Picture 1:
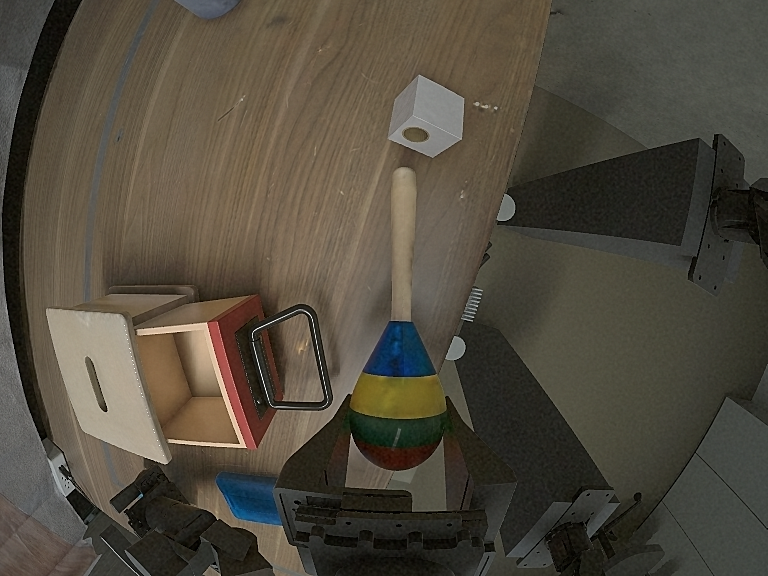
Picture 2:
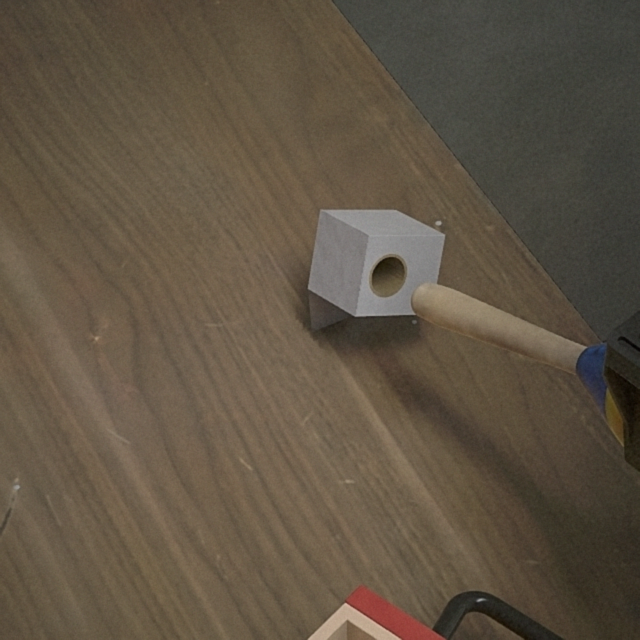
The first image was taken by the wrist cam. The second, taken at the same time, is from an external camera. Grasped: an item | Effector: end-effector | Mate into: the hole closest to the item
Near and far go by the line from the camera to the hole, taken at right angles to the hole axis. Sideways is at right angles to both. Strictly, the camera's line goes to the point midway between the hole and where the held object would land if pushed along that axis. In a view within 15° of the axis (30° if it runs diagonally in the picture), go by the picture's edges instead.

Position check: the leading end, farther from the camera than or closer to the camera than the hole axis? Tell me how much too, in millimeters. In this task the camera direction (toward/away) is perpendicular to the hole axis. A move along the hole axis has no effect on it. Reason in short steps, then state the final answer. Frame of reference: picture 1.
Picture 1: leading end at x=404, y=170, hole at x=415, y=134
Picture 2: leading end at x=420, y=297, hole at x=388, y=275
Let g be the gap along the axis, d the offset away from picture 1's camera, and s the offset to the right in picture 1
s ≈ -4.2 mm
In picture 1 it looks 25.0 mm out along the axis: 0.82 g + 0.57 d + 0.01 s = 25.0
In picture 2 it looks 1.5 mm across the axis (down is positive): 0.64 d - 0.77 s = 1.5
Solving: g = 32.4 mm, d = -2.7 mm
So: closer, 2.7 mm
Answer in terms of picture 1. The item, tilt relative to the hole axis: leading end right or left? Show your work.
Leading end at x=404, y=170
50 mm back along its center line: x=403, y=241
If it were straight, that would be at x=393, y=240
The difference has a component of 9.7 px right
At about 1.61 px/mm, that's 9.7 / 1.61 = 6.0 mm
Its rear end leans asin(6.0 / 50) = 7° that way, so its leading end points left
So: left
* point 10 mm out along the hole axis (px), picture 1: x=414, y=146
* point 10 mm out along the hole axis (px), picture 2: x=400, y=282
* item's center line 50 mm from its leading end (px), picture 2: x=501, y=329
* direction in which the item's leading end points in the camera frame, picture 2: [-0.62, -0.27, 0.74]
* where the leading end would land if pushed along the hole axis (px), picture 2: x=379, y=274
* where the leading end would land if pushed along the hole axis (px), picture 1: x=410, y=131
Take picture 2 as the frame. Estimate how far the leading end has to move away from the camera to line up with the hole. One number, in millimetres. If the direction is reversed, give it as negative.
4.7
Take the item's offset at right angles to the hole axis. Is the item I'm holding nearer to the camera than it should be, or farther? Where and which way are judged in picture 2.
It's nearer than it should be.
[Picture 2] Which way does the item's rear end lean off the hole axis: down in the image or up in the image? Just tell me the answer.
up
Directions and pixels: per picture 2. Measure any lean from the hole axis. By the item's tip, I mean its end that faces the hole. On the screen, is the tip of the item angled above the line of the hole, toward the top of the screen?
No
